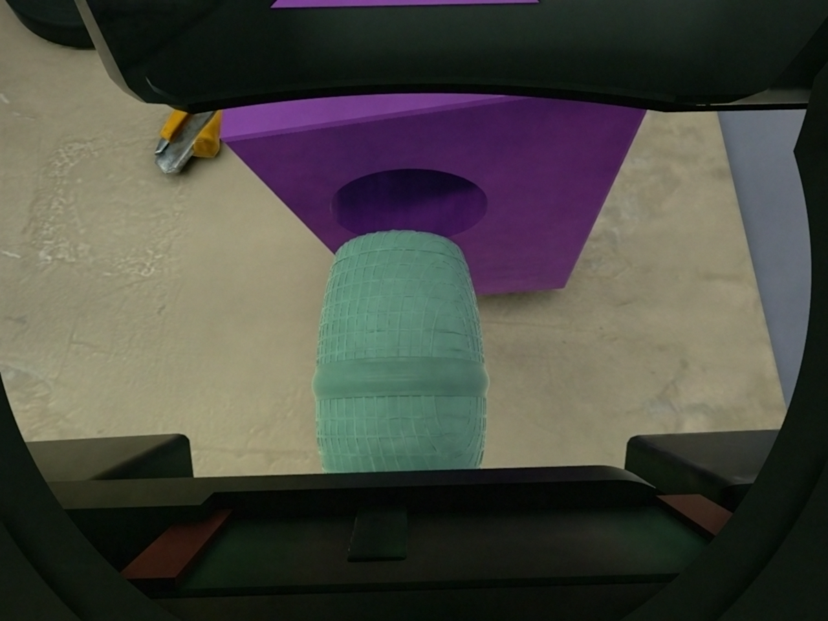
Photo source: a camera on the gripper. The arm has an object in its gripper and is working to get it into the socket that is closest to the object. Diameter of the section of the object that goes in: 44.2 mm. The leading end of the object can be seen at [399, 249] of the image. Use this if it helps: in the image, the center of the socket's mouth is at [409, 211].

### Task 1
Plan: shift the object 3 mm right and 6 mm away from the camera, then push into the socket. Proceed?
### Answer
Yes. It's already straight, so go ahead.
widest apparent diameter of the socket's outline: 158 px
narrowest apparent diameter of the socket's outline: 74 px
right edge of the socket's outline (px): [487, 210]
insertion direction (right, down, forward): [-0.02, -0.97, 0.25]
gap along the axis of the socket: 15 mm
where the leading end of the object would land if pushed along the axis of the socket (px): [398, 202]
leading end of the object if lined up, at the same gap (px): [410, 257]
